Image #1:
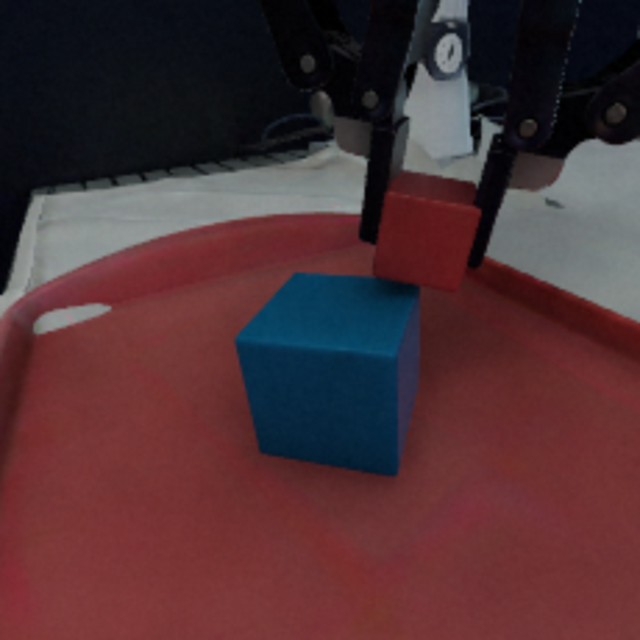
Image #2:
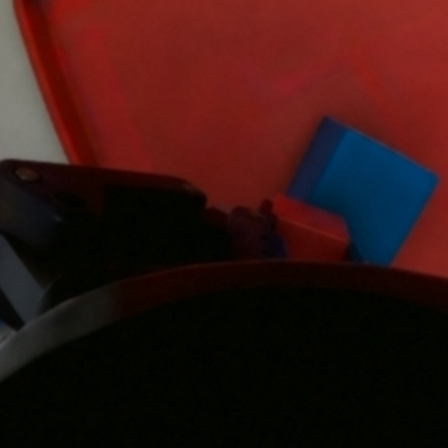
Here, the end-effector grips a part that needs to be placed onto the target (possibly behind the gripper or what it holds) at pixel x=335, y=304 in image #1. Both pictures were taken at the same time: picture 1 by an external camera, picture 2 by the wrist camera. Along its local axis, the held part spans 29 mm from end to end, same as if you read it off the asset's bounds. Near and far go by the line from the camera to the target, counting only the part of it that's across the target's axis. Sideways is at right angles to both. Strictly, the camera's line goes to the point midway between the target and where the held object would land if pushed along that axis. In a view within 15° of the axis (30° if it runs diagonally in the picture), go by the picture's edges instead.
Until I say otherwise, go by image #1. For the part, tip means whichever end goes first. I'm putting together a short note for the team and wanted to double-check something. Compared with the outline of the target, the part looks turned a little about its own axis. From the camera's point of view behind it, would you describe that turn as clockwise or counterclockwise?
Counterclockwise

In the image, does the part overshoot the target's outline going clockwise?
No.

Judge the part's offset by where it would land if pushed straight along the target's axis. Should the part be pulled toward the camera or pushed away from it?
pulled

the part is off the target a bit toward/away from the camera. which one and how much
away, 17 mm

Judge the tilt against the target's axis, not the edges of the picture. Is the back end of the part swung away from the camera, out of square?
No

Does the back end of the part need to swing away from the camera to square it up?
Yes

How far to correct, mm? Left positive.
28 mm

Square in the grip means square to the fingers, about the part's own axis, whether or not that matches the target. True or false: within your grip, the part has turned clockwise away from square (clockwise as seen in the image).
False

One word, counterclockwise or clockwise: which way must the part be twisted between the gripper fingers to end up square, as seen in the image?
clockwise
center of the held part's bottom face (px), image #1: x=416, y=267
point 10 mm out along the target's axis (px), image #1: x=332, y=277
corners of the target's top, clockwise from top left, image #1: x=293, y=270, x=420, y=277, x=395, y=354, x=231, y=337
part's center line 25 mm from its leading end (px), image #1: x=431, y=198
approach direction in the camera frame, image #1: [0.06, 0.87, 0.49]
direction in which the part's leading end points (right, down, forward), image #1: [-0.12, 0.83, 0.55]
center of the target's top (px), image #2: x=370, y=205
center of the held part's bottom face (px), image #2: x=299, y=236
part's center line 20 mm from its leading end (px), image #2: x=298, y=253
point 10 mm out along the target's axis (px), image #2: x=377, y=213
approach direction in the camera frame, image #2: [-0.18, -0.42, 0.89]
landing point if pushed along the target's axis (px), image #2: x=298, y=232
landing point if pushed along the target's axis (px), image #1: x=415, y=279
